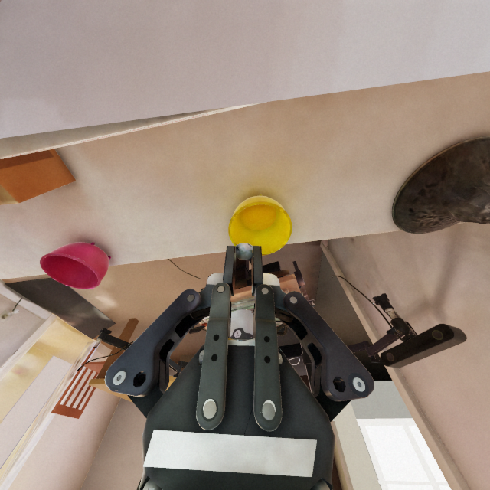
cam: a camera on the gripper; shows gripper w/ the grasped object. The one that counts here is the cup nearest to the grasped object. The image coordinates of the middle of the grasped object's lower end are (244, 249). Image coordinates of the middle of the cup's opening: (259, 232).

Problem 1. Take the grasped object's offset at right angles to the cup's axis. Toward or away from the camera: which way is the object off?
Away from the camera
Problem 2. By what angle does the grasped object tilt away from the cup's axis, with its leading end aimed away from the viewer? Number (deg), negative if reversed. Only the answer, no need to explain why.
-4
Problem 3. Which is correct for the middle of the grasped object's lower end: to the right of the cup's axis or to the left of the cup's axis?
Left
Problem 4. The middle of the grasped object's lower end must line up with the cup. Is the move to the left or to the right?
Right
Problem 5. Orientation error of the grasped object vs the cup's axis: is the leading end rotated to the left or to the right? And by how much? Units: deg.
Right, 1°
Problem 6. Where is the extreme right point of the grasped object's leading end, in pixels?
(254, 248)
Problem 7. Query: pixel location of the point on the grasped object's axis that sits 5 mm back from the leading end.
(244, 253)
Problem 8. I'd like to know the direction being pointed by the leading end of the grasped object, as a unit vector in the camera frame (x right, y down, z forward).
[0.02, -0.67, 0.74]
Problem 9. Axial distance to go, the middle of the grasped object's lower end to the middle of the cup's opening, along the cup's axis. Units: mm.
12 mm
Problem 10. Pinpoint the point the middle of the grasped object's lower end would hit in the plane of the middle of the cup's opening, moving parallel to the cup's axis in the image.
(244, 241)
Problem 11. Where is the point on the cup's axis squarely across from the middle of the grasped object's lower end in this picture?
(260, 239)
